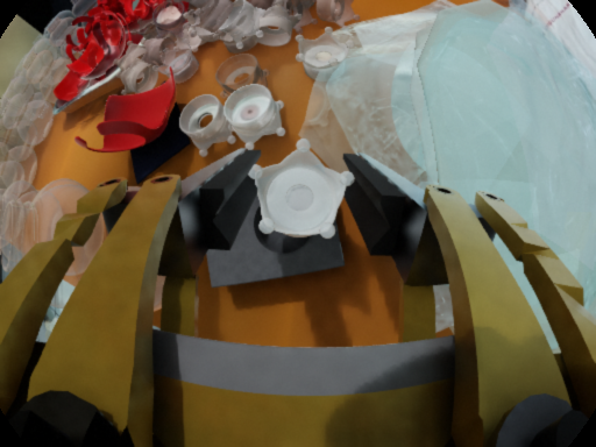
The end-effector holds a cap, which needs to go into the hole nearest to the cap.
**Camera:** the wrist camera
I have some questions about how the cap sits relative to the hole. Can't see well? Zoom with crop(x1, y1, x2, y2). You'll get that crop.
crop(200, 150, 360, 310)
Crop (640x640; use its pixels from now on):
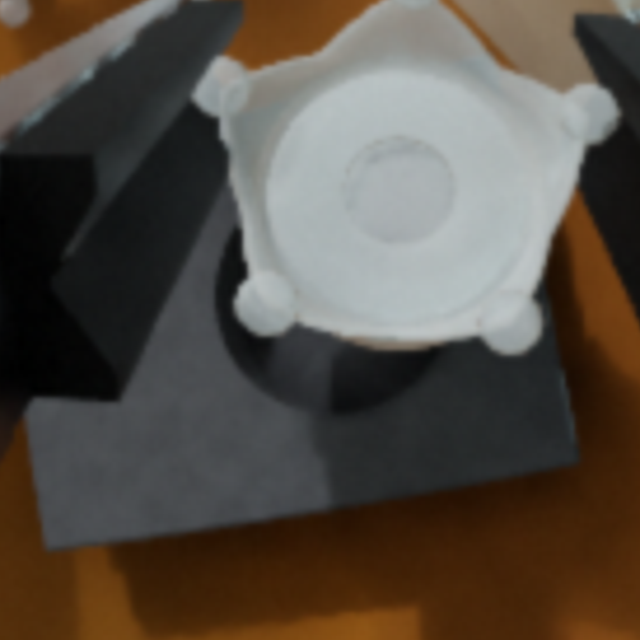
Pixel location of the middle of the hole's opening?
(332, 290)
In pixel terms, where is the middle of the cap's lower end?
(397, 221)
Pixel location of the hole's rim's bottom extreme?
(331, 414)
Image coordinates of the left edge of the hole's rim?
(214, 292)
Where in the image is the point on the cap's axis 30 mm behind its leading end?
(401, 150)
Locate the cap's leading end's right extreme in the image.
(528, 223)
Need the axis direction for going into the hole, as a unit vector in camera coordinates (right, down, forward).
[0.16, 0.14, 0.98]
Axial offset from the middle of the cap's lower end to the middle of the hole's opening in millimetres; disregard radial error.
Can't tell exactly from this far: probably 0 to 13 mm. A closer look would help.
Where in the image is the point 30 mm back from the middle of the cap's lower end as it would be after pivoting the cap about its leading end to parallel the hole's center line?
(358, 167)
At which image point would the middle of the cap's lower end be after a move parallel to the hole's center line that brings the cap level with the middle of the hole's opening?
(408, 235)
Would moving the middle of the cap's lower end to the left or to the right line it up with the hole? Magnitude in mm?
left, 12.2 mm
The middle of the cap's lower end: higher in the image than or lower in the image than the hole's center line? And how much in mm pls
higher, 8.5 mm
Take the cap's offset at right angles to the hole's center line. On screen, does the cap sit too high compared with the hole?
Yes
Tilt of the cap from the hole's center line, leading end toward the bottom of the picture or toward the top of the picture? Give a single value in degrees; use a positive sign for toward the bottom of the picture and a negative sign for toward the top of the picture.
+3.8
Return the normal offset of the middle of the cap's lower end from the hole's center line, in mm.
14.8 mm
